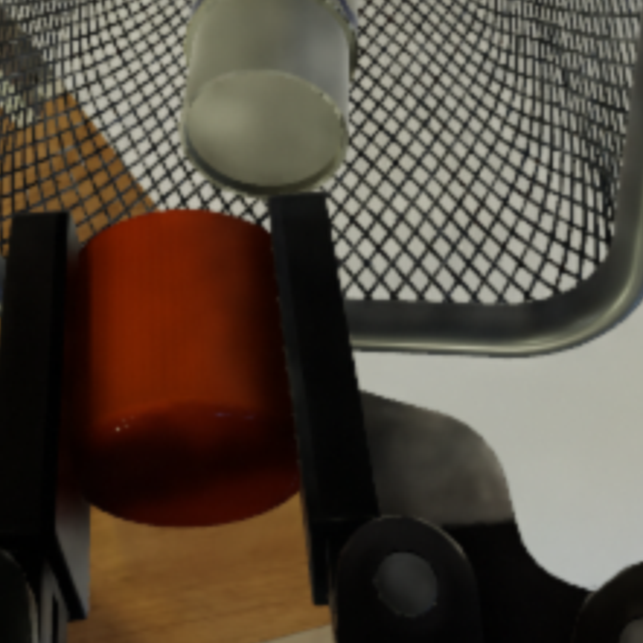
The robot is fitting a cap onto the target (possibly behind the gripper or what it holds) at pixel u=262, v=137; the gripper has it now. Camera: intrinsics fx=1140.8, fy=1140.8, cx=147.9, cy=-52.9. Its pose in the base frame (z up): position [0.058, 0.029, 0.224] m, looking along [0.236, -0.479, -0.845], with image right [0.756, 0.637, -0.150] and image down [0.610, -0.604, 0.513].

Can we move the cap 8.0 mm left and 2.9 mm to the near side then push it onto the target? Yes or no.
No. That move goes the wrong way. Swing the cap's tail end 10 degrees left and 8 degrees to the near side, pivoting on its leading end. Move the cap 8.0 mm right and 2.9 mm to the near side. Then slide it straight on.

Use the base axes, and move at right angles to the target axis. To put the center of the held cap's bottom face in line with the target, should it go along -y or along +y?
+y

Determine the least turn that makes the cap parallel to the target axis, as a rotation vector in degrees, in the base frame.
[0, -13, 0]

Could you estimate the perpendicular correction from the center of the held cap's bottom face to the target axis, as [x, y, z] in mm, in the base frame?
[4.7, 7.1, 0.0]

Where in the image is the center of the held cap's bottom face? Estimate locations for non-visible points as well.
(181, 276)

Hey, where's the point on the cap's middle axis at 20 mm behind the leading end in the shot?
(188, 435)

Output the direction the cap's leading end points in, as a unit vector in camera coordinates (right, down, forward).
[-0.02, -0.64, 0.77]

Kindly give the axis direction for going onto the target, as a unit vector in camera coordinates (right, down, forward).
[0.15, -0.51, 0.85]

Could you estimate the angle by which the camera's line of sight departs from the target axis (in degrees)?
40 degrees

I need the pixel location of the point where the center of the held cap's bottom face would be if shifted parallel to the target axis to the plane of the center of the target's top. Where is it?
(203, 144)

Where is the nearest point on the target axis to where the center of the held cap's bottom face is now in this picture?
(249, 270)

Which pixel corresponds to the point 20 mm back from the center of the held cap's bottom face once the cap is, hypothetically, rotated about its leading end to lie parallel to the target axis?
(158, 417)
